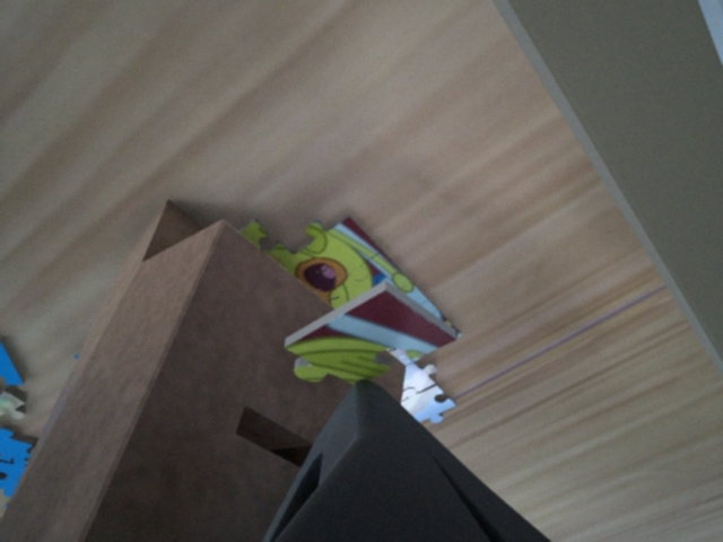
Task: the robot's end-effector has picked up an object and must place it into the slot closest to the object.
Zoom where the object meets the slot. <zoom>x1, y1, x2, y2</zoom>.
<zoom>0, 92, 450, 542</zoom>
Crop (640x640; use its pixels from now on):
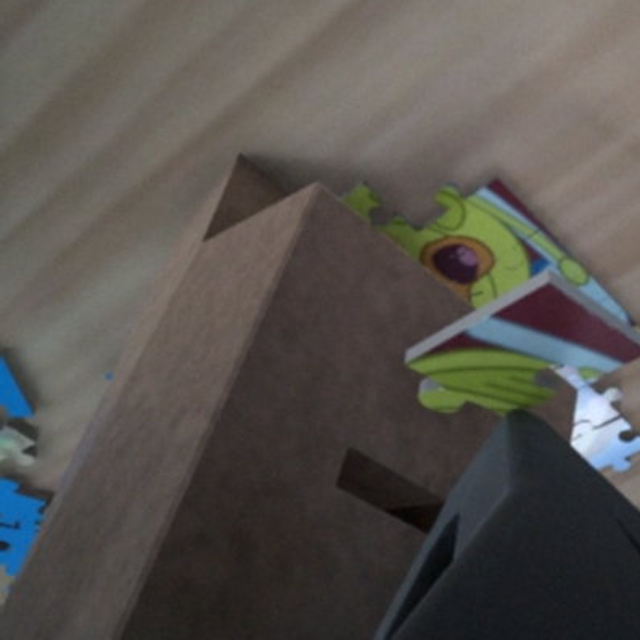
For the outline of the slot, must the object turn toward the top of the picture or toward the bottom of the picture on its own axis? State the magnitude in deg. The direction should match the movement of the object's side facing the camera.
3 degrees up
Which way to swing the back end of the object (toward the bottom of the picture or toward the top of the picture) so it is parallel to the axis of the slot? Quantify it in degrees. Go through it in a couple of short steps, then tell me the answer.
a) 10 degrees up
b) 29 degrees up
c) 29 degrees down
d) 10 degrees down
Leading end at [428, 401]
20 mm back along its center line: [561, 332]
If it were straight, that would be at [572, 368]
The difference has a component of 36.5 px toward the top of the picture
At about 10.19 px/mm, that's 36.5 / 10.19 = 3.6 mm
Its back end leans asin(3.6 / 20) = 10° that way, so its leading end points toward the bottom of the picture
Answer: d
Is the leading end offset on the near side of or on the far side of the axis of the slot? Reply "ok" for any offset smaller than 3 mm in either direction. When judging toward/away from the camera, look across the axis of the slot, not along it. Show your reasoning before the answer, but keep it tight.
Leading end at [428, 401], slot at [395, 494]
Gap along the axis ≈ 14.5 mm
Pushed straight in, it lands at [346, 420]
Its miss has a component of 39.0 px to the near side
Scale that way ≈ 6.18 px/mm
Offset = 39.0 / 6.18 = 6.3 mm
Answer: near side
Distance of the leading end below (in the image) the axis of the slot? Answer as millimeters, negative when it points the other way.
-10.1
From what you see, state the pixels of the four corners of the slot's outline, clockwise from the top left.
[348, 445], [448, 502], [439, 540], [335, 486]
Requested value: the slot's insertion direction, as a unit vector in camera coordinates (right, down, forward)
[-0.77, 0.27, 0.58]
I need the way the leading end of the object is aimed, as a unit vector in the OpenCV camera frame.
[-0.72, 0.44, 0.54]
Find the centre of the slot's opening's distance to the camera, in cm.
10.3 cm
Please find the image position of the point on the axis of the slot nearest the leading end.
[479, 483]
